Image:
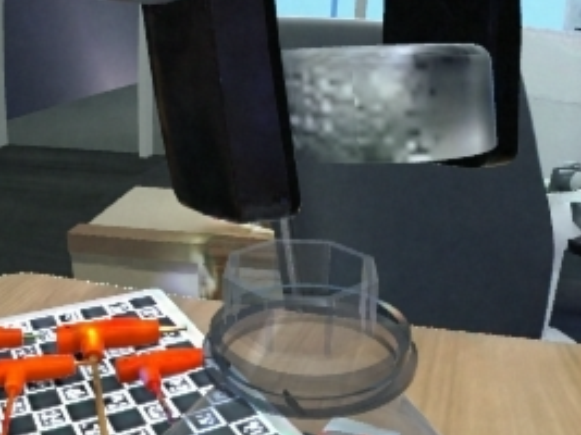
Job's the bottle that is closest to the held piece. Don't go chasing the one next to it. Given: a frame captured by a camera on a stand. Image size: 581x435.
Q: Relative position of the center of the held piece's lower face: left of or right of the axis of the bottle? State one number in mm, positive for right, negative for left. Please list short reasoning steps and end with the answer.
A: Lower end at [383, 143], bottle at [300, 266]
Gap along the axis ≈ 18.1 mm
Pushed straight on, it lands at [371, 284]
Its miss has a component of 72.4 px right
Scale that way ≈ 7.76 px/mm
Offset = 72.4 / 7.76 = 9.3 mm
So: +9.3
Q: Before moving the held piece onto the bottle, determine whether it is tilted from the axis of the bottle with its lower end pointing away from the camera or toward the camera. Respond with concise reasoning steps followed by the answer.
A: If it were straight, the held piece would be seen about 78° from end-on
It's seen about 81° from end-on
Its back end leans 81 - 78 = 3° away from the camera, so its lower end points toward the camera
So: Toward
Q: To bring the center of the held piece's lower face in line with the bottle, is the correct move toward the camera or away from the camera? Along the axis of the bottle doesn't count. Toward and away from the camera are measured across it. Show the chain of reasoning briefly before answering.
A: Lower end at [383, 143], bottle at [300, 266]
Gap along the axis ≈ 18.1 mm
Pushed straight on, it lands at [371, 284]
Its miss has a component of 13.7 px toward the camera
Scale that way ≈ 3.16 px/mm
Offset = 13.7 / 3.16 = 4.3 mm
So: Away
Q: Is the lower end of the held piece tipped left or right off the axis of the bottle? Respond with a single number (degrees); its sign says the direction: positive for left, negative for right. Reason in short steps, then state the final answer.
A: Lower end at [383, 143]
10 mm back along its center line: [380, 57]
If it were straight, that would be at [390, 57]
The difference has a component of 9.3 px left
At about 8.79 px/mm, that's 9.3 / 8.79 = 1.1 mm
Its back end leans asin(1.1 / 10) = 6° that way, so its lower end points right
So: -6
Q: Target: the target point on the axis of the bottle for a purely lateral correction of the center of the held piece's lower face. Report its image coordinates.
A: [305, 131]
